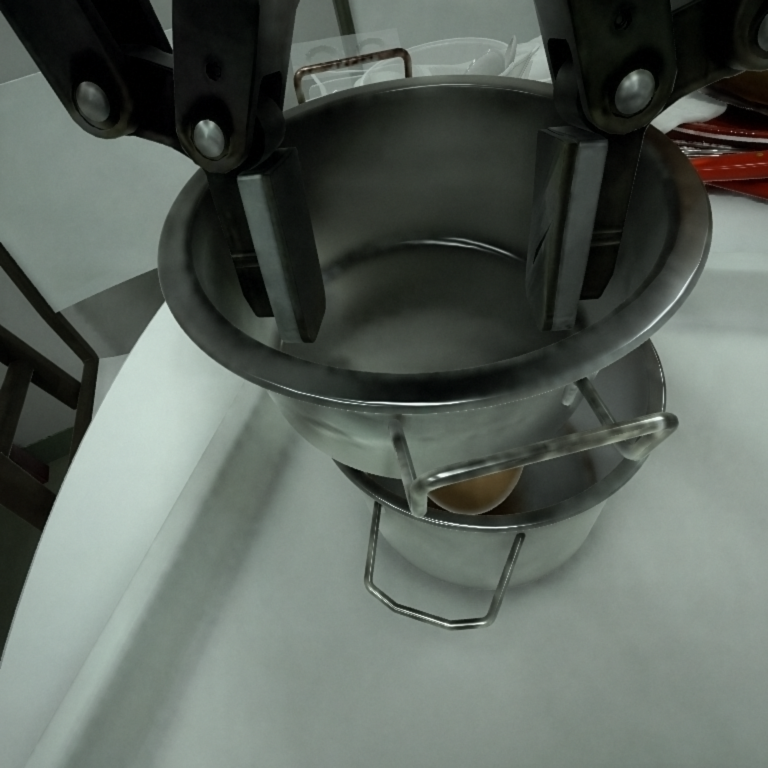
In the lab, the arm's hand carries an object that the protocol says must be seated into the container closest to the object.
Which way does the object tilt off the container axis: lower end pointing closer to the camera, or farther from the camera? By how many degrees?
Farther, 3°

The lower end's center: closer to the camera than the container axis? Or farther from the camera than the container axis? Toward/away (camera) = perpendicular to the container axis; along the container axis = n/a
Farther

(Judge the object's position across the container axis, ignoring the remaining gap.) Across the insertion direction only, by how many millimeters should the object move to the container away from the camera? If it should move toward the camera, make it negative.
-1.6 mm

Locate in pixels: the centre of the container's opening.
(475, 363)

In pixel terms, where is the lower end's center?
(424, 339)

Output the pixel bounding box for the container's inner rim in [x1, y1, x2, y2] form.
[322, 264, 650, 513]

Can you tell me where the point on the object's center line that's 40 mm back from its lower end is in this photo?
(417, 209)

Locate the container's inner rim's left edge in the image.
(323, 375)

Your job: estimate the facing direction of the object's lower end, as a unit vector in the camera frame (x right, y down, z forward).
[0.11, 0.58, 0.81]

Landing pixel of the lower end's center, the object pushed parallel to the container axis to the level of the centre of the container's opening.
(427, 363)
